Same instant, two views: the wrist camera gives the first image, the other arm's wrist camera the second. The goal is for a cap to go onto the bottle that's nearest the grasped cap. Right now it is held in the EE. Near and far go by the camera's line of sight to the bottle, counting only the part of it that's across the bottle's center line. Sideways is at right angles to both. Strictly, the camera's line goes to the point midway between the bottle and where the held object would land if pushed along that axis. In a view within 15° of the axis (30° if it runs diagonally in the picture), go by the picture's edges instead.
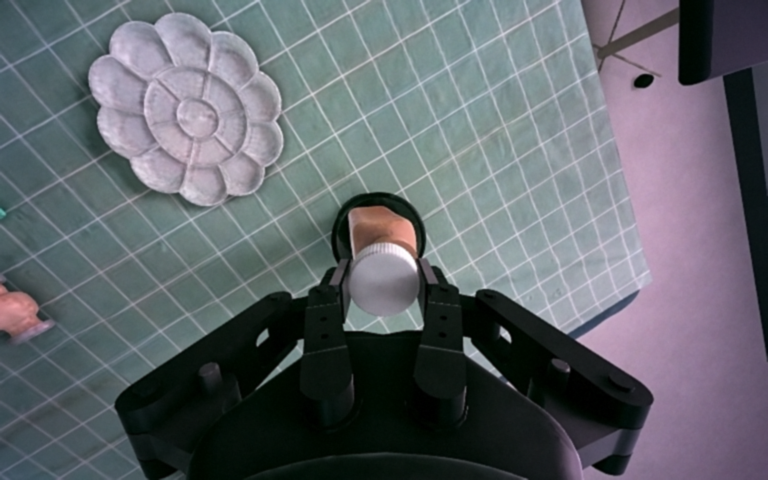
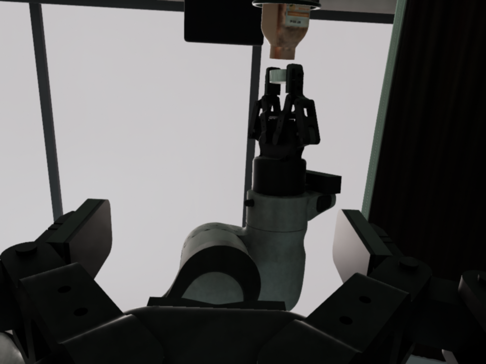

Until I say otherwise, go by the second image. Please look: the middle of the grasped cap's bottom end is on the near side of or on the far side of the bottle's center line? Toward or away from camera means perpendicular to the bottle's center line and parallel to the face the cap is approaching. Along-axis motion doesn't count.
Near side
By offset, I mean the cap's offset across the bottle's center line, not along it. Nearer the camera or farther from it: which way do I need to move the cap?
Farther from it.
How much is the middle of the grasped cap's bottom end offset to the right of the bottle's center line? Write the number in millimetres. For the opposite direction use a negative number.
6
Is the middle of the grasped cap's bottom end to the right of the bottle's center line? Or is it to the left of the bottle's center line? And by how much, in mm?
6 mm right
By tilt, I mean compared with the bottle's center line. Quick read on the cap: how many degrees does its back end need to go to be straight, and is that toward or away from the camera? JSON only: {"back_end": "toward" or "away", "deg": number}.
{"back_end": "away", "deg": 10}
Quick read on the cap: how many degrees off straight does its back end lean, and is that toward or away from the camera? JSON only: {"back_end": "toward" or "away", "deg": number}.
{"back_end": "toward", "deg": 10}
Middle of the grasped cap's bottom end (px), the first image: [383, 274]
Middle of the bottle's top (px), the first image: [394, 265]
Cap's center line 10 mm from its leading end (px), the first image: [383, 281]
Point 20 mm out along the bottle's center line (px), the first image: [400, 275]
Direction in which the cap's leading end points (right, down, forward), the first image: [0.00, -0.29, 0.96]
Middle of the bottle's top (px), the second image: [281, 59]
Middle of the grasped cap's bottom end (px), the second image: [284, 71]
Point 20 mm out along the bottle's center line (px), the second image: [280, 74]
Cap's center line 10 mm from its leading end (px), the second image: [284, 78]
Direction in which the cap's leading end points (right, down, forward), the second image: [0.02, -0.99, -0.16]
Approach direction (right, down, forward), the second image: [0.05, -0.94, -0.33]
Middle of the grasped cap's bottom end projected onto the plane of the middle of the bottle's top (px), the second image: [285, 59]
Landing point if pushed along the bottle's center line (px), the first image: [380, 266]
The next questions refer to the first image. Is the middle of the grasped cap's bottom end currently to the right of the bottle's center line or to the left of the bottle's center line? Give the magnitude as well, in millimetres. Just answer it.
9 mm left
